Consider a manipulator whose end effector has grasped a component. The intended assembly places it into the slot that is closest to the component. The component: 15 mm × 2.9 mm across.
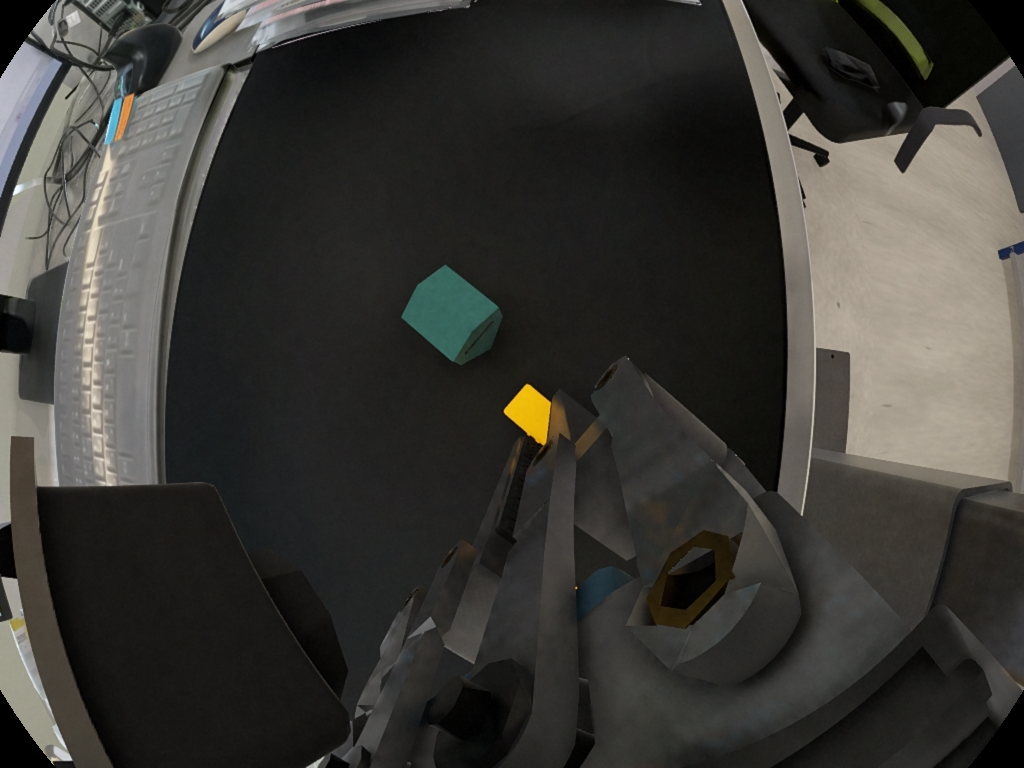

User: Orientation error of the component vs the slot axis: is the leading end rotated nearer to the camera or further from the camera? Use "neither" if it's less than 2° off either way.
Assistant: Further

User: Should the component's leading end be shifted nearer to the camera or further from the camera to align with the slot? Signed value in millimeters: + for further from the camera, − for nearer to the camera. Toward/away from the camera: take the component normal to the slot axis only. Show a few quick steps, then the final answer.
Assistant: Leading end at (515, 397), slot at (479, 337)
Gap along the axis ≈ 26.3 mm
Pushed straight in, it lands at (465, 355)
Its miss has a component of 1.6 px further from the camera
Scale that way ≈ 0.54 px/mm
Offset = 1.6 / 0.54 = 3.0 mm
Answer: -3.0

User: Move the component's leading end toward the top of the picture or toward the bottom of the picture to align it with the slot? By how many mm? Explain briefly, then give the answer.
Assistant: Leading end at (515, 397), slot at (479, 337)
Gap along the axis ≈ 26.3 mm
Pushed straight in, it lands at (465, 355)
Its miss has a component of 22.3 px toward the bottom of the picture
Scale that way ≈ 2.48 px/mm
Offset = 22.3 / 2.48 = 9.0 mm
Answer: 9.0 mm up

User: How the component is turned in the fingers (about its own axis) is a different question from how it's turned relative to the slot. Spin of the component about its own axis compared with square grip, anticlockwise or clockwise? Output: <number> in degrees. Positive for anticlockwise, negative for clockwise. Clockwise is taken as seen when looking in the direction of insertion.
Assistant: -20

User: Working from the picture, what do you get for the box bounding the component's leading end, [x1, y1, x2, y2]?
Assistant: [502, 382, 527, 412]

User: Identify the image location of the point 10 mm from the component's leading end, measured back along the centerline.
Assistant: (534, 413)

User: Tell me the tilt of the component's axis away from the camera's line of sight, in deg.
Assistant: 83

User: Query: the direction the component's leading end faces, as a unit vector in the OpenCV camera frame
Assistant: [-0.76, -0.64, 0.14]

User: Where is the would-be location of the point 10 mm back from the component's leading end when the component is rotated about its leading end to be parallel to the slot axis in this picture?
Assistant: (534, 413)
